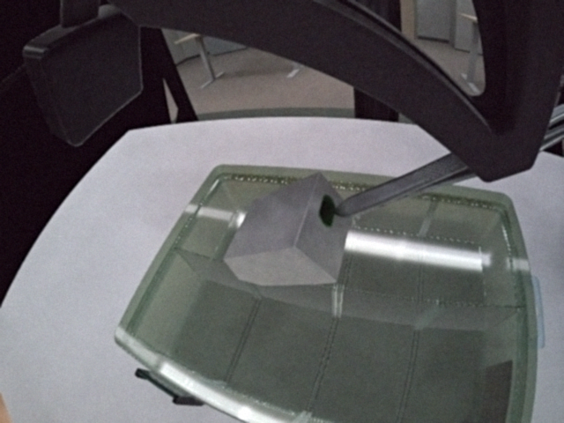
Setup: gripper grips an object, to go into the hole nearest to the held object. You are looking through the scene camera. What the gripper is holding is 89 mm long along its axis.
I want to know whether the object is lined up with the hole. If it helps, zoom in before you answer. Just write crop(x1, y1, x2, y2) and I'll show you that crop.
crop(290, 150, 410, 270)
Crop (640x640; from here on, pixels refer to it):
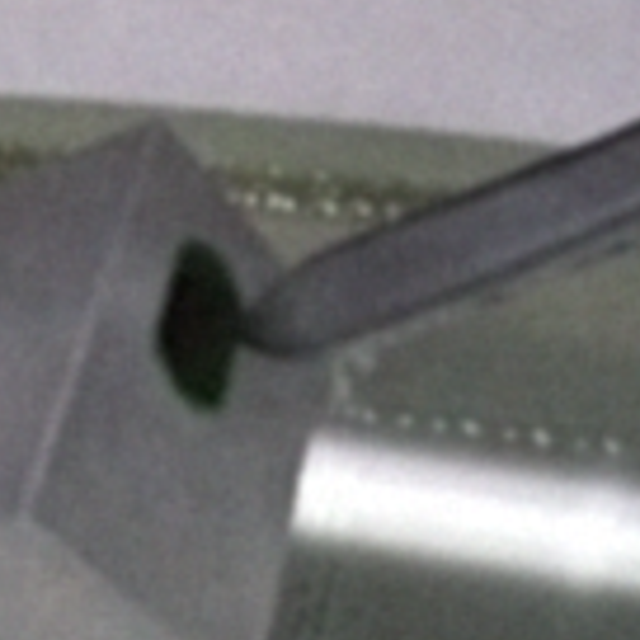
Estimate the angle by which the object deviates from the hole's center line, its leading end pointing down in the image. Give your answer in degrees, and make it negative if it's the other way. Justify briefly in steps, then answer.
Leading end at (242, 336)
20 mm back along its center line: (519, 232)
If it were straight, that would be at (532, 252)
The difference has a component of 22.8 px up in the image
At about 18.31 px/mm, that's 22.8 / 18.31 = 1.2 mm
Its back end leans asin(1.2 / 20) = 3° that way, so its leading end points down in the image
Final answer: 3
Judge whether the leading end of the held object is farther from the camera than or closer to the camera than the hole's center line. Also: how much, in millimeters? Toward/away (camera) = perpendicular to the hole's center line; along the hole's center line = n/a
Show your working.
Leading end at (242, 336), hole at (201, 323)
Gap along the axis ≈ 1.3 mm
Pushed straight in, it lands at (226, 340)
Its miss has a component of 19.1 px farther from the camera
Scale that way ≈ 8.67 px/mm
Offset = 19.1 / 8.67 = 2.2 mm
Final answer: 2.2 mm farther
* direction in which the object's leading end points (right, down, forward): [-0.63, 0.28, 0.73]
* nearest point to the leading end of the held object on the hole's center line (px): (218, 318)
